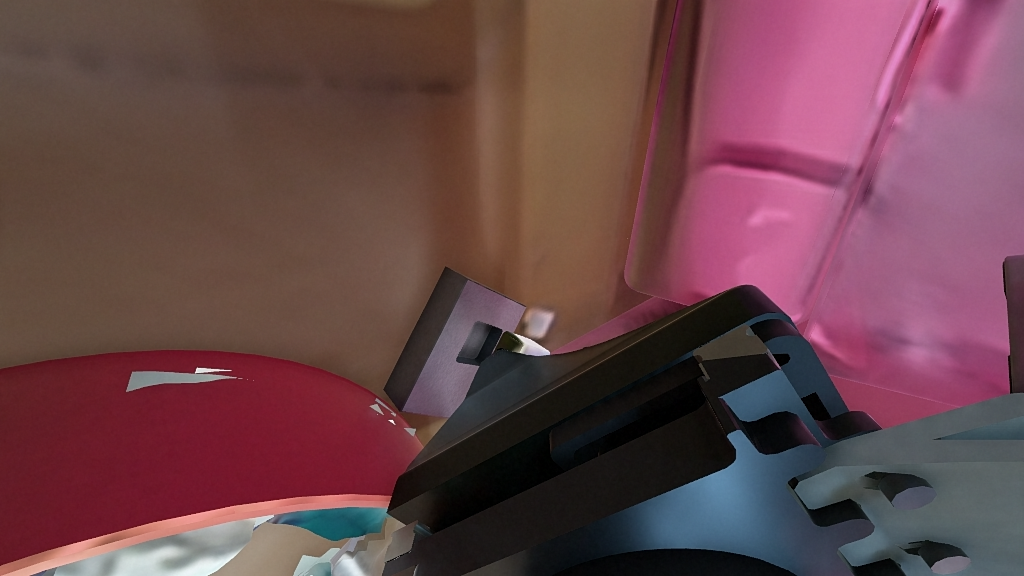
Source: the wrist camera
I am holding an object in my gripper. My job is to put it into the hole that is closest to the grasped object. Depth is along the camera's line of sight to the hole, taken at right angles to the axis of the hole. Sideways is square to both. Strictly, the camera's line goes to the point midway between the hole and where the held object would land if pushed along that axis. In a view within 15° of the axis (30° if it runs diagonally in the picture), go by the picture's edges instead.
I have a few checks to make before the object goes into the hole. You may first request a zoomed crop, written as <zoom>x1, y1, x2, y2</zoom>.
<zoom>460, 290, 570, 400</zoom>
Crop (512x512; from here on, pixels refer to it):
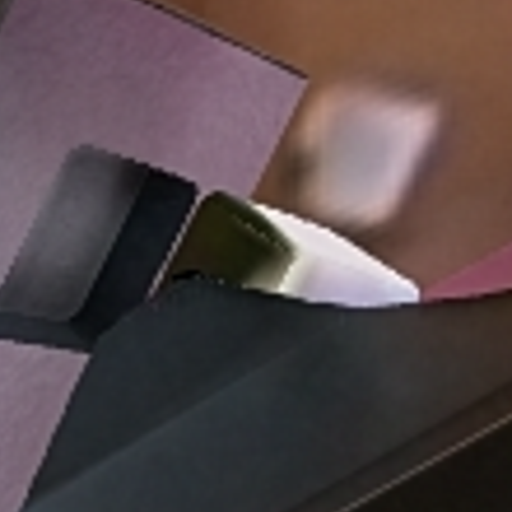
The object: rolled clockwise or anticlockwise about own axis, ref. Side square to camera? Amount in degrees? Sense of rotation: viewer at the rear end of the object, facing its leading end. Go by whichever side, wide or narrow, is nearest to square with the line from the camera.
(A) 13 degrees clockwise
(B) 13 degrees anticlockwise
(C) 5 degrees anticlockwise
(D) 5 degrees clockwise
B
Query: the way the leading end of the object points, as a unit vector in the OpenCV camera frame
[-0.57, -0.27, 0.78]
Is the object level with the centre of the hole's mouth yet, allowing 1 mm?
no
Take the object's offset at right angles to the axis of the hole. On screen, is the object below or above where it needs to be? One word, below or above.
above
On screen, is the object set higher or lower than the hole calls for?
higher
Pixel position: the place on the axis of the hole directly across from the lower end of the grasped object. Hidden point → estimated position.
[201, 337]
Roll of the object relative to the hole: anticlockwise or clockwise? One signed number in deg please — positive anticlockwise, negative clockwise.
0
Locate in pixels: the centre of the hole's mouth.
[93, 257]
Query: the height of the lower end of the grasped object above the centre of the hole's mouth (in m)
0.0196
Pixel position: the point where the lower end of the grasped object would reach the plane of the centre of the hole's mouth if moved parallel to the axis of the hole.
[117, 230]
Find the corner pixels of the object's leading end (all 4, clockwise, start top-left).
[207, 181], [338, 233], [243, 426], [106, 387]
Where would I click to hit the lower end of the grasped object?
[226, 308]
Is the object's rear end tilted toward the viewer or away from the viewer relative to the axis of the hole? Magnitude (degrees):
4 degrees toward
